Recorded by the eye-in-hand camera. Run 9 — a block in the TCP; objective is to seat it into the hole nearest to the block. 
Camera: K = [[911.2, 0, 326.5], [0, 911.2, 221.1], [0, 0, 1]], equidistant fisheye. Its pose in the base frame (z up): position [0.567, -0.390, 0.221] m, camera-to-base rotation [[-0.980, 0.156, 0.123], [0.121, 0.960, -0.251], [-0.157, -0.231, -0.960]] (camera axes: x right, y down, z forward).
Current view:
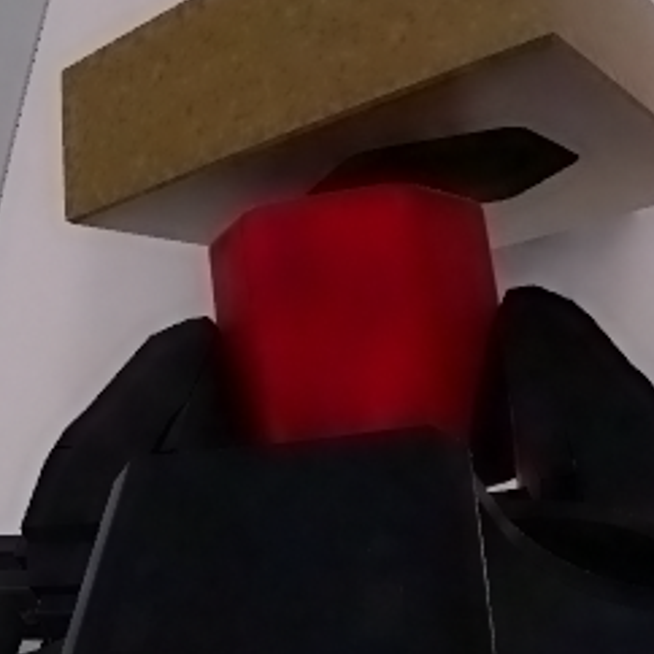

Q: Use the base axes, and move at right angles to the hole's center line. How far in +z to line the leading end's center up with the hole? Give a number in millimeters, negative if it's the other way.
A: -9.1
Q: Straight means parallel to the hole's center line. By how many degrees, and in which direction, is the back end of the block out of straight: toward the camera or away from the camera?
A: 2°, away from the camera
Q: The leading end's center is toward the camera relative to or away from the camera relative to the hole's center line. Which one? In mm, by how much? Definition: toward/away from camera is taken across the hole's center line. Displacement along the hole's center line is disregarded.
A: Toward, 8.3 mm
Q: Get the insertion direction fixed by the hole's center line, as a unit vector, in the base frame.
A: [0.00, -1.00, 0.00]
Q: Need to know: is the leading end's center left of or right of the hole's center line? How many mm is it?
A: Left, 16.2 mm
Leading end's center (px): (343, 219)
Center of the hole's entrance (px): (441, 178)
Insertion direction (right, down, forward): [-0.12, -0.96, 0.25]
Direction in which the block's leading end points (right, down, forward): [-0.13, -0.97, 0.22]
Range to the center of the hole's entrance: 14.9 cm
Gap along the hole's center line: 6.5 mm
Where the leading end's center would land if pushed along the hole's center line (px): (338, 178)
